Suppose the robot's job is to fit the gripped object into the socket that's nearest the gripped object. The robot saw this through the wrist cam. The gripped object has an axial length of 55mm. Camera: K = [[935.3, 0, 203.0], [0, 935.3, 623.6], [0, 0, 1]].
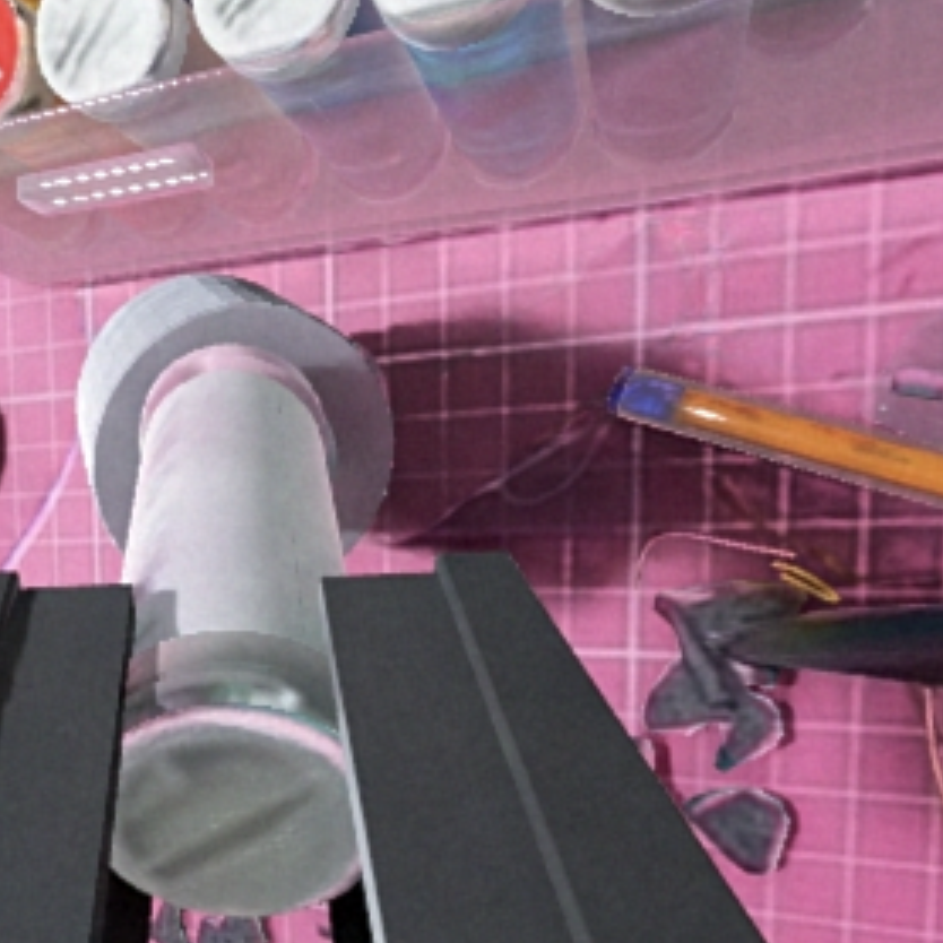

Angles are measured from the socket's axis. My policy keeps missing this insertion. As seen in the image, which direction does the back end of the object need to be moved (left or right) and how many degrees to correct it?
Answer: Right, 12 degrees
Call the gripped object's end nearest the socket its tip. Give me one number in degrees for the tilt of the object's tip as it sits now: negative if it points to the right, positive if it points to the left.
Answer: -12°
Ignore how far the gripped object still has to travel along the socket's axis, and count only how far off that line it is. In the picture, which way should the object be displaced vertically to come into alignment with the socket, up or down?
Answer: Down
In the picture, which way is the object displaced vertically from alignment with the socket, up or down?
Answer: Up
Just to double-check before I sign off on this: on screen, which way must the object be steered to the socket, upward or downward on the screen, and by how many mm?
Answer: Downward, 6 mm
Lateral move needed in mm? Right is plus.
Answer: 3 mm
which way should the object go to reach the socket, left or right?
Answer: right
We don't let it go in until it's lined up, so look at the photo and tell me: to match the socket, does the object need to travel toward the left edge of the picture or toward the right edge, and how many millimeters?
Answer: Toward the right edge, 3 mm
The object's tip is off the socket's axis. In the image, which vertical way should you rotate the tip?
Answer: Down
